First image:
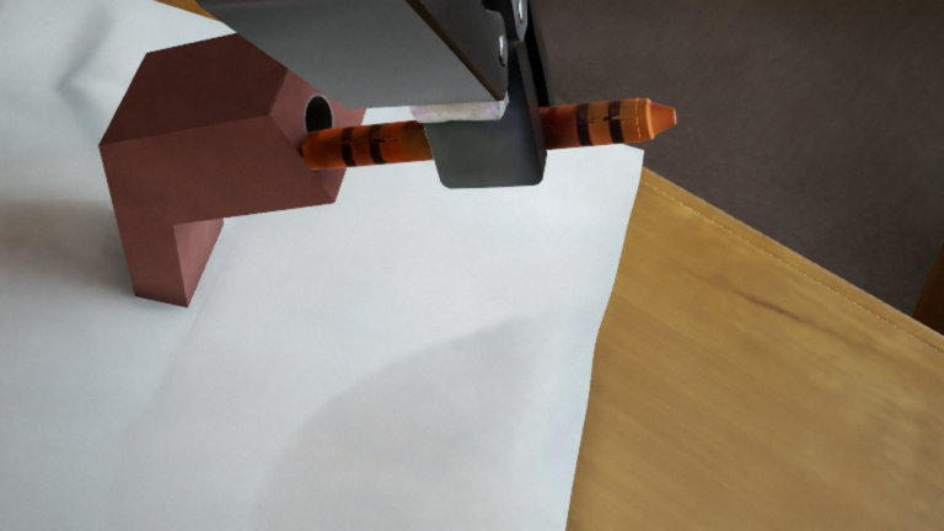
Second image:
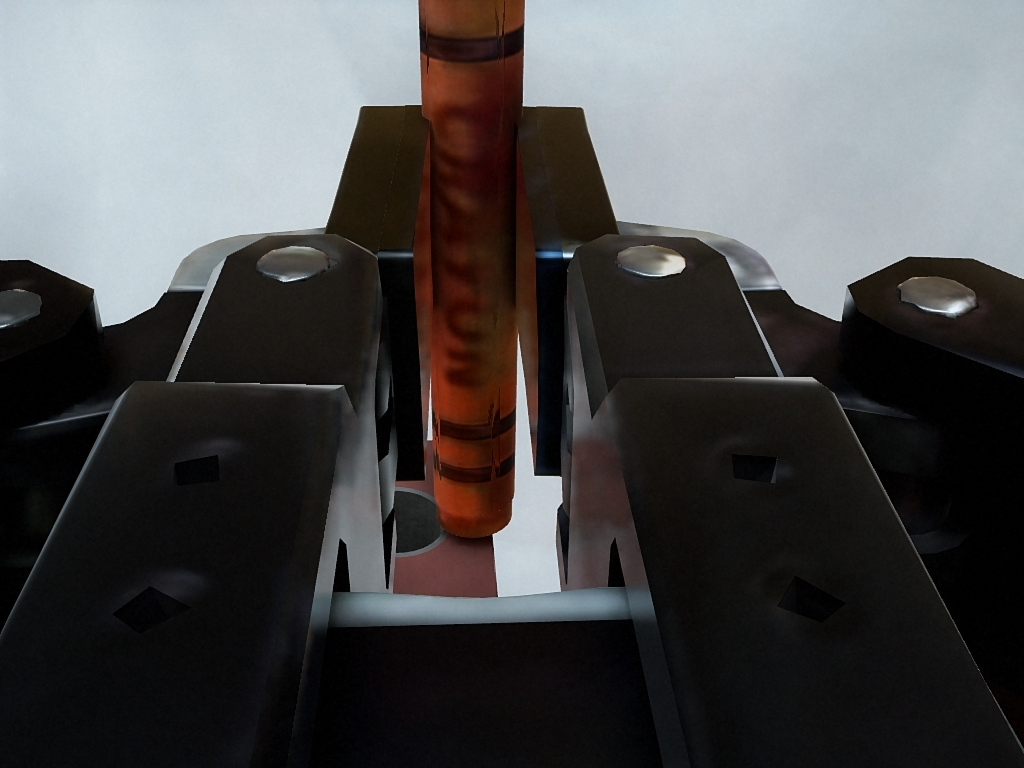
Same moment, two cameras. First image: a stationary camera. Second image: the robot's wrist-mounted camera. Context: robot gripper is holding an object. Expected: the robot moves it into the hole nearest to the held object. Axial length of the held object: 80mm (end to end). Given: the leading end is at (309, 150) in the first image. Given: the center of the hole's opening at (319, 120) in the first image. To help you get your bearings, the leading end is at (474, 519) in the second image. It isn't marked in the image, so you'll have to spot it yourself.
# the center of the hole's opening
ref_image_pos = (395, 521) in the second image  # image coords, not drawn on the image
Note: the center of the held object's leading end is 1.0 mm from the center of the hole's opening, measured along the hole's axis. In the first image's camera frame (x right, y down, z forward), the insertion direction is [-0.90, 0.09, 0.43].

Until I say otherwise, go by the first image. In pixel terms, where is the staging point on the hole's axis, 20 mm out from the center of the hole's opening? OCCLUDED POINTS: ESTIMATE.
(395, 107)

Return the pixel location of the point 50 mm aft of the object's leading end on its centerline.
(528, 129)

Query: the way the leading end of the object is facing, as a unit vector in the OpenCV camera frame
[-0.95, 0.06, 0.30]

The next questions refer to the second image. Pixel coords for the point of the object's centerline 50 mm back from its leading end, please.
(471, 154)

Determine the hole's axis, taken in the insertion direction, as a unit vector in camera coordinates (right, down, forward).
[-0.08, 0.73, 0.68]

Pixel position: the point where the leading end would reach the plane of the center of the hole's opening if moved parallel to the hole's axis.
(474, 524)

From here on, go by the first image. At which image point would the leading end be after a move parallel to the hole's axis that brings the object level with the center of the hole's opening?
(305, 151)

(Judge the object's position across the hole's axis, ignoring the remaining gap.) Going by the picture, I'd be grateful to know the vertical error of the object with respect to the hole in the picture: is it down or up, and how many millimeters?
Down, 6 mm

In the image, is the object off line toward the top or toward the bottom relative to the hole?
Toward the bottom

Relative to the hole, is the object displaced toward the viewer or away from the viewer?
Toward the viewer

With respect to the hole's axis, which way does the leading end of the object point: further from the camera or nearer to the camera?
nearer

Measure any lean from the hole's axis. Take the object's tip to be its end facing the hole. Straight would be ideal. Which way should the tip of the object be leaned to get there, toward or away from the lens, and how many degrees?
Away from the lens, 8°

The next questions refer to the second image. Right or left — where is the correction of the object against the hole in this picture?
Left

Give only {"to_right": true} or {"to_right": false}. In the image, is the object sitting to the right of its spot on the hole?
{"to_right": true}
